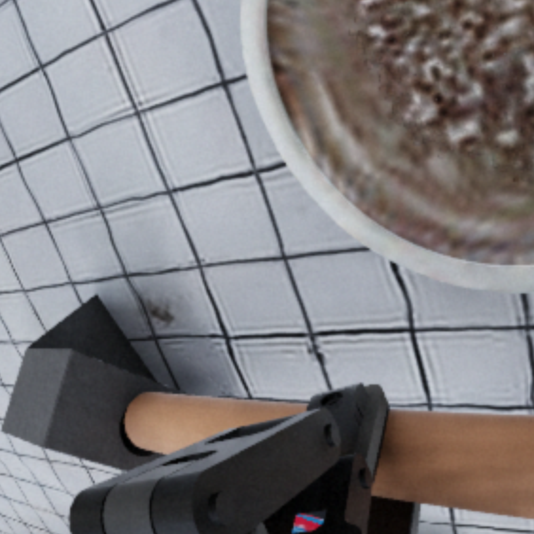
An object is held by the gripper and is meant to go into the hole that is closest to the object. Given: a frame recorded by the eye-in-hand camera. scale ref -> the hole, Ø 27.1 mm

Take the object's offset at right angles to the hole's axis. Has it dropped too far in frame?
No

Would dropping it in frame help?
Yes

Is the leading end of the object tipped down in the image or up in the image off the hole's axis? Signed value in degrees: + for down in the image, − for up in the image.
+1
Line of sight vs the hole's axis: 32°
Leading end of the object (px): (148, 420)
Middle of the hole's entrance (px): (145, 427)
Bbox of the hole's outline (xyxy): [119, 397, 170, 456]
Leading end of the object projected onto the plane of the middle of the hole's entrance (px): (147, 420)
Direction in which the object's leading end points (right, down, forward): [-0.65, 0.05, 0.76]

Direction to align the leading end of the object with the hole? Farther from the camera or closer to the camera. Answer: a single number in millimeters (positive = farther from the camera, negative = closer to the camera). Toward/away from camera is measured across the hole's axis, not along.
-0.2
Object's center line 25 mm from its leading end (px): (180, 425)
